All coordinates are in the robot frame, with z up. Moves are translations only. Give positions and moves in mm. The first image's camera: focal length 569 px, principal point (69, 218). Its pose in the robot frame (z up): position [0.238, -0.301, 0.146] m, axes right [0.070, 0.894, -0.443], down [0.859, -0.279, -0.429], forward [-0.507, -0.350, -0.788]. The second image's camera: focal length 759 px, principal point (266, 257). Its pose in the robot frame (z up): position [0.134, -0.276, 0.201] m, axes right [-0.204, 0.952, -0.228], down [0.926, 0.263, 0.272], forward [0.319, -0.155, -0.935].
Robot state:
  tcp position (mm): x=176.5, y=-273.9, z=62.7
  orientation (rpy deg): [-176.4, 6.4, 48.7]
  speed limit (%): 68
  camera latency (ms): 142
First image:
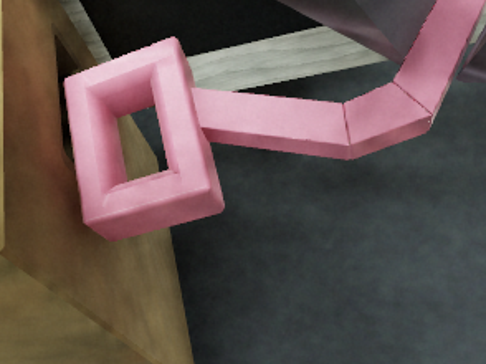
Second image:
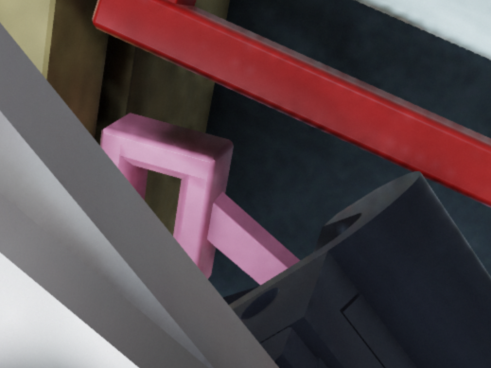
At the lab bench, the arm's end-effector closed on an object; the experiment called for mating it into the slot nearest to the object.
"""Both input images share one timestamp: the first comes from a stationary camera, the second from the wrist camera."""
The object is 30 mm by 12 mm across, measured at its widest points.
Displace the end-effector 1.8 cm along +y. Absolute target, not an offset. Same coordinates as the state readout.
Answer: x=176.5, y=-255.9, z=62.7
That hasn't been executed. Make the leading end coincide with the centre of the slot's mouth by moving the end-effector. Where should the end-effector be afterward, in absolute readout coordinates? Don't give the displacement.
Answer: x=161.8, y=-275.6, z=61.4
